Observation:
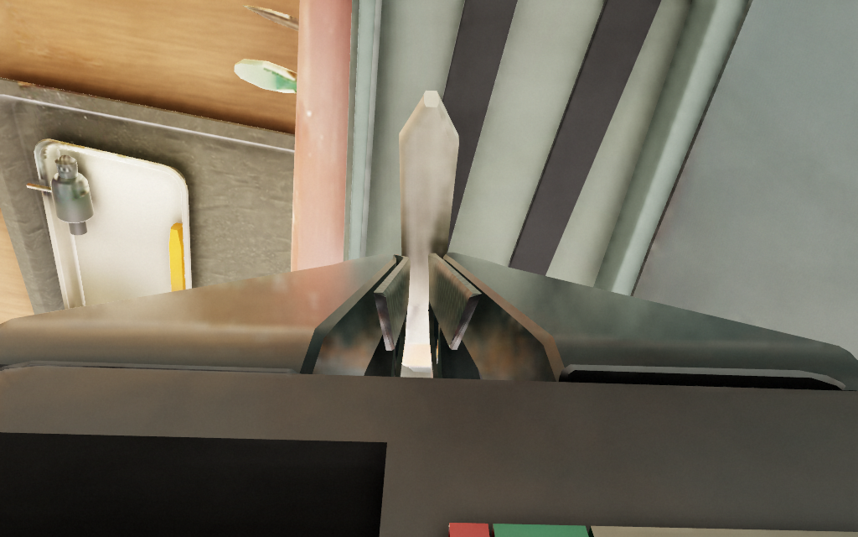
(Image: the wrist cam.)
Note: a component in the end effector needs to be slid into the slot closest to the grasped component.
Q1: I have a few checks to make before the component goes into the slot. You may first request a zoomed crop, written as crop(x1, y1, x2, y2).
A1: crop(360, 290, 470, 400)
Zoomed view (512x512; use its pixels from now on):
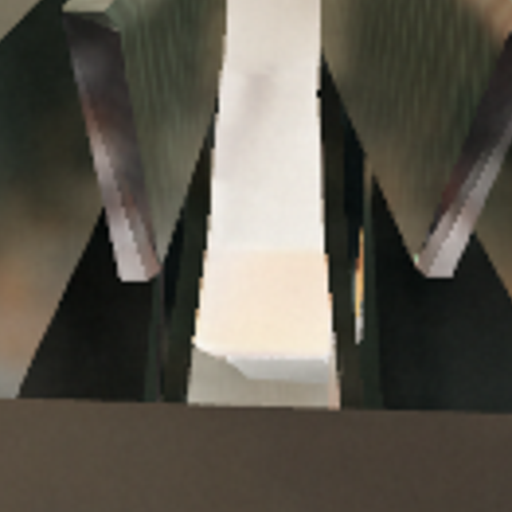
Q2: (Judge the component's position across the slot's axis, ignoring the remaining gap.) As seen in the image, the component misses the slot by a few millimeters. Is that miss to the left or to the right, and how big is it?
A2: To the left, 3.0 mm
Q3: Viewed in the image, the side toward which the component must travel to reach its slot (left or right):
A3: Right
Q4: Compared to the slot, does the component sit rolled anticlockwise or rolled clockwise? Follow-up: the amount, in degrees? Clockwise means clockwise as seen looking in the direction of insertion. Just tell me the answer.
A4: 4.1° anticlockwise
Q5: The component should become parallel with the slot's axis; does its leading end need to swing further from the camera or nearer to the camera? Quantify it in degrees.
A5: 6.2° further
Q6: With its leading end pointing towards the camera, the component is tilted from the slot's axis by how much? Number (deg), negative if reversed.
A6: +6.2
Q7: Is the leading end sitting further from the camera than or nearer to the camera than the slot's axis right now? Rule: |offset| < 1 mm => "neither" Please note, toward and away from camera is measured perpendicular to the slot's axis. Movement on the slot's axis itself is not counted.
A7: neither
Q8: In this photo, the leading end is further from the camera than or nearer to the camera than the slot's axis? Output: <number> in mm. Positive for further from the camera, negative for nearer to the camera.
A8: -0.6
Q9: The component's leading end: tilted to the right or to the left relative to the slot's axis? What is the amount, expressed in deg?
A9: 0.0°
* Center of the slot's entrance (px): (318, 348)
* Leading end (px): (269, 329)
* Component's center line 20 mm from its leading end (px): (277, 173)
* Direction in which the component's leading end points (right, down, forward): [-0.04, 0.55, 0.83]
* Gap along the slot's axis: 5.0 mm
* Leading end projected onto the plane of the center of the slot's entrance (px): (268, 354)
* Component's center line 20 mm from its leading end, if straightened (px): (274, 211)
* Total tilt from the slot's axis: 6.2°
